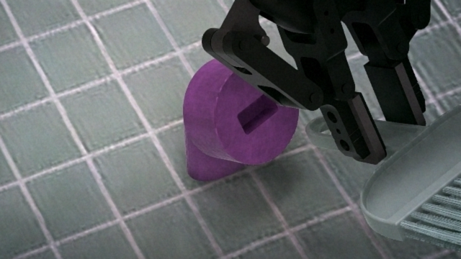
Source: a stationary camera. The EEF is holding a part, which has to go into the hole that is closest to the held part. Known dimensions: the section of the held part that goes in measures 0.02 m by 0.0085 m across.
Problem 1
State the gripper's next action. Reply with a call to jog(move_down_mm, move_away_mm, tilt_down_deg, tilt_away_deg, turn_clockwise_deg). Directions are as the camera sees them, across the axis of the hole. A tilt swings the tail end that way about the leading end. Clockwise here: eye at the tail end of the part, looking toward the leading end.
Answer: jog(-2.5, -10.2, 0, 0, -1)
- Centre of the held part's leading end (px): (312, 127)
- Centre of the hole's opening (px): (257, 112)
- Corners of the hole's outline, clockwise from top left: (236, 115), (269, 89), (279, 110), (246, 136)
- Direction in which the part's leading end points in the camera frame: [-0.58, -0.12, 0.81]
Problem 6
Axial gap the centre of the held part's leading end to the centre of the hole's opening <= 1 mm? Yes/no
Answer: No
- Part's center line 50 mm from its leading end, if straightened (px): (375, 138)
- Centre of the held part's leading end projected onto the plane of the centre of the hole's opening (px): (272, 120)
